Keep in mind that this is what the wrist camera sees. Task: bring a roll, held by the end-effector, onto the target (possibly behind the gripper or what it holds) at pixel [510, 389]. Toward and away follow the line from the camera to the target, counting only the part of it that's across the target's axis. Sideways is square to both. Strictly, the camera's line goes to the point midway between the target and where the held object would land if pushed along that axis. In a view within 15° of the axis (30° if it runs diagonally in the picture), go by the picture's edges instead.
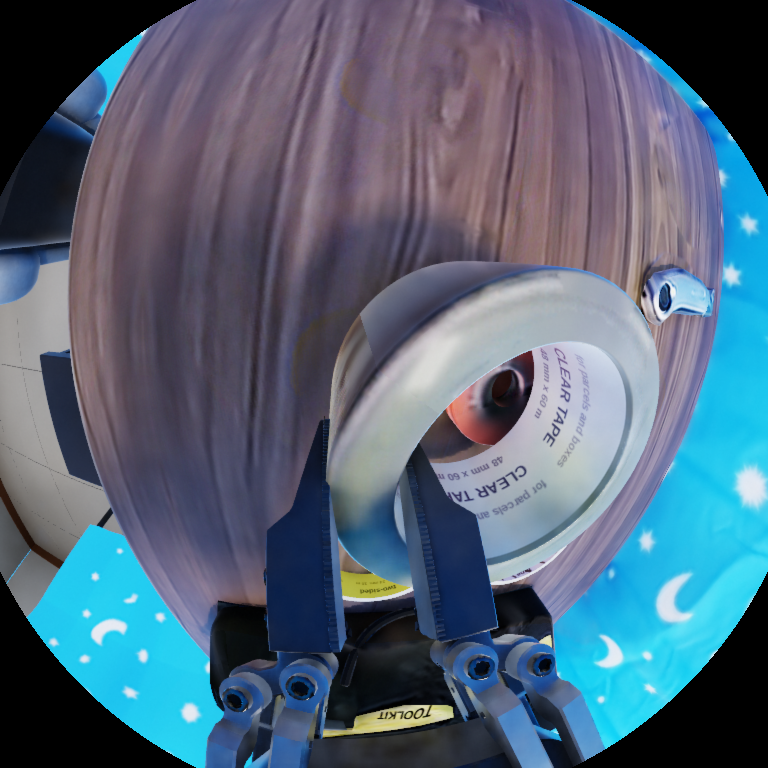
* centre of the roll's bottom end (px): (460, 391)
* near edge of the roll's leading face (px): (354, 318)
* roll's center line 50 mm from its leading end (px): (513, 455)
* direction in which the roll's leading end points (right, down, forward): [-0.13, -0.39, 0.91]
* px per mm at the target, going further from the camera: 1.5
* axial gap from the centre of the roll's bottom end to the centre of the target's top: 8.8 mm
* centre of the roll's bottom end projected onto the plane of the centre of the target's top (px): (453, 385)
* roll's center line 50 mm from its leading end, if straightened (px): (516, 446)

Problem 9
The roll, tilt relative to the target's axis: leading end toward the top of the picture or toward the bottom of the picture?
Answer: up

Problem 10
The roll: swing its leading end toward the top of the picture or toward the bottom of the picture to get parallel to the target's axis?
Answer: down

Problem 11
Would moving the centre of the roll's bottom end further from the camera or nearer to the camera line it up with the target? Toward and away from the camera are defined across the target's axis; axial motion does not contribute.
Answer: further
